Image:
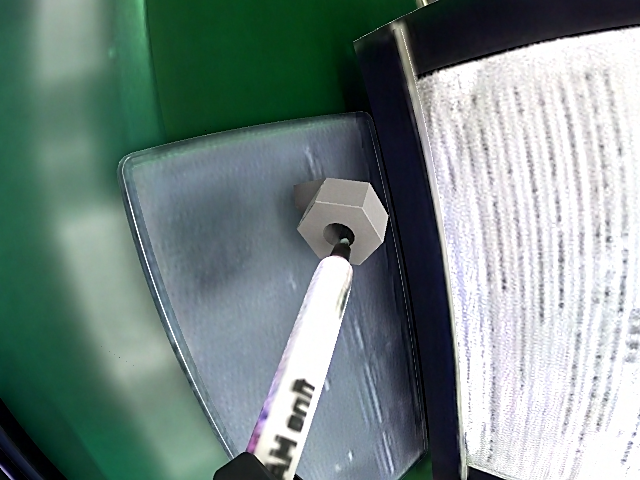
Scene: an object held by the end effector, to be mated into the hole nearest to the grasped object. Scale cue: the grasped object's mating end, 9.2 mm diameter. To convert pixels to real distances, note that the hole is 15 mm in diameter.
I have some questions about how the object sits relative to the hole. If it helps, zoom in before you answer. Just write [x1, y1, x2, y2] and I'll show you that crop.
[290, 210, 390, 310]
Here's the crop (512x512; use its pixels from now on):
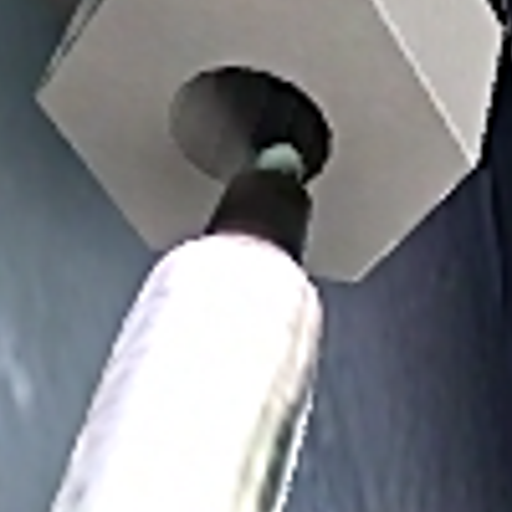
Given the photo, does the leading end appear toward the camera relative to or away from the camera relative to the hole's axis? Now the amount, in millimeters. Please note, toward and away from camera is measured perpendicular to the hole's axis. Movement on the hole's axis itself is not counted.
0.8 mm away
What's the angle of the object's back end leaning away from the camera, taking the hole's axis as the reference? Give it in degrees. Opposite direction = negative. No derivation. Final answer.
0
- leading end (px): x=284, y=151
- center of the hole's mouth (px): x=249, y=131
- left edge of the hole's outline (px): x=169, y=104
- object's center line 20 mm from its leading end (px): x=233, y=312
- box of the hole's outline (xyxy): [169, 66, 331, 193]
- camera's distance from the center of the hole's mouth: 15.4 cm
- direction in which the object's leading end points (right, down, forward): [0.27, -0.67, 0.70]
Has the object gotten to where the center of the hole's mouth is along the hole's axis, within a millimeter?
yes
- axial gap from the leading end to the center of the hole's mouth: 0.1 mm
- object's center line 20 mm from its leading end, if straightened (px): x=231, y=311
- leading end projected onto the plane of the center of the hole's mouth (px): x=284, y=150
